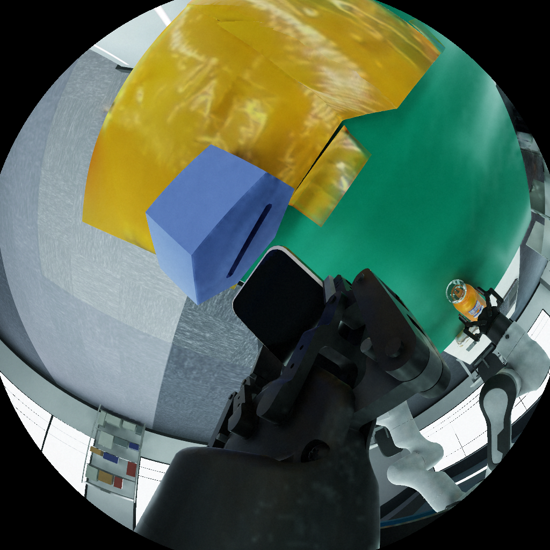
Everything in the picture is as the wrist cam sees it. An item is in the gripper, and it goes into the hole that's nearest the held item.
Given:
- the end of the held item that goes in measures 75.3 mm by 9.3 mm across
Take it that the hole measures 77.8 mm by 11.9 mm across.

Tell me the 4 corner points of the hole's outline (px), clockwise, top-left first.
(267, 203), (273, 204), (231, 275), (225, 279)
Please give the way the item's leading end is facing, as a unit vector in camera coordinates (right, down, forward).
[-0.69, -0.68, 0.24]
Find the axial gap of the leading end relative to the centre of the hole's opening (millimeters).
20.2 mm
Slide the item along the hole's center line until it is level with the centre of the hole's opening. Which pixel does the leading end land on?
(232, 260)
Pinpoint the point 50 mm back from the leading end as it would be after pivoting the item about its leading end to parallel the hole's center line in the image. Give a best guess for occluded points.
(299, 312)
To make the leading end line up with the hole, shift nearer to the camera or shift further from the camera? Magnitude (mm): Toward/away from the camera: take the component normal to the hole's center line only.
Hard to tell from this view: probably between 5.0 mm nearer and 6.0 mm further. A closer look or another angle would help.
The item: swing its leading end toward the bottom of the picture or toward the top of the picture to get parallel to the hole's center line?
down
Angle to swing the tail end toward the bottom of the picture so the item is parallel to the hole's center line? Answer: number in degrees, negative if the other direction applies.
-7
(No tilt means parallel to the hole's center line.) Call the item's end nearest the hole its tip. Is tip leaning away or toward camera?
away
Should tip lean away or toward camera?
toward
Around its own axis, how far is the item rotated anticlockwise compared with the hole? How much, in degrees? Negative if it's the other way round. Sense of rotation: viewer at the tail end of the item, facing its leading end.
-2
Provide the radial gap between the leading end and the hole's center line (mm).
19.8 mm
